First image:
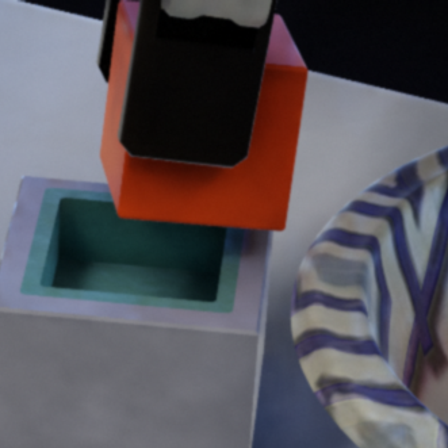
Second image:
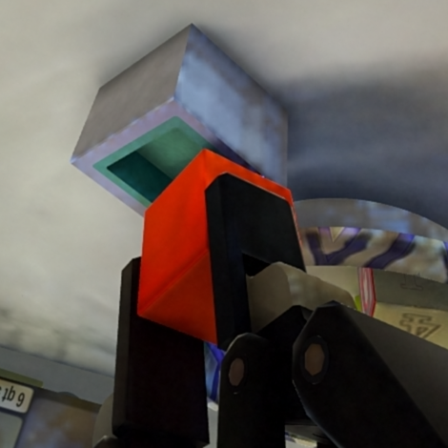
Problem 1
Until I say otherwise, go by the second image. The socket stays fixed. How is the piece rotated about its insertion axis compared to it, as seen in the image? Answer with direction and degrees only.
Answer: counterclockwise 12 degrees
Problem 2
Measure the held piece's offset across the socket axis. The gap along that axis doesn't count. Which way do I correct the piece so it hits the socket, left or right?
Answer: left
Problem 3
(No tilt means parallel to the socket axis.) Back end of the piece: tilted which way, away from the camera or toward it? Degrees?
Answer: Toward the camera, 5°
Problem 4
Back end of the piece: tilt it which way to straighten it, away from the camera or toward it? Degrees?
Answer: Away from the camera, 5°
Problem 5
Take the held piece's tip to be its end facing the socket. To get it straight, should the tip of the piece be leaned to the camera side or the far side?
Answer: Lean it 5° to the camera side.
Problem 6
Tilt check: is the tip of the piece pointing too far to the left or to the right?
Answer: left
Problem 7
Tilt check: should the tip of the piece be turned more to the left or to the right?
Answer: right
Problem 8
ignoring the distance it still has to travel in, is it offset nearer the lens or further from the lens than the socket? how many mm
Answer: nearer the lens, 2 mm
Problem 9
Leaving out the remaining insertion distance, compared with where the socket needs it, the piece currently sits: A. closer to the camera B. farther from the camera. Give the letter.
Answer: A
